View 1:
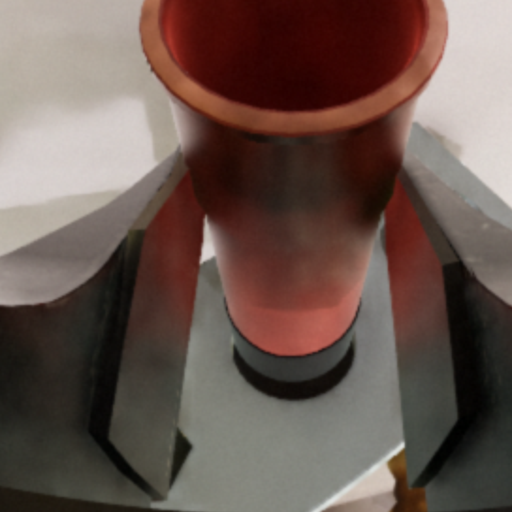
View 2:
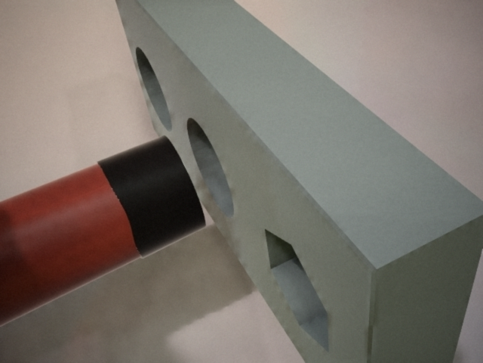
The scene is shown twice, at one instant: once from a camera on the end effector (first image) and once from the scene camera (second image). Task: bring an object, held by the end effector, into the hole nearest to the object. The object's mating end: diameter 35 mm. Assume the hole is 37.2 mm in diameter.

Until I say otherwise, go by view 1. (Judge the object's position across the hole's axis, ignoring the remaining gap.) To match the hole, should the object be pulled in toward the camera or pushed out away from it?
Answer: Pulled in

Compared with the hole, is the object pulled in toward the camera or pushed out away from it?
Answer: Pushed out

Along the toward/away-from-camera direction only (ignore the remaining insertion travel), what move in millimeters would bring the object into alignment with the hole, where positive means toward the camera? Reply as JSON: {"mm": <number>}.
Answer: {"mm": 1.7}
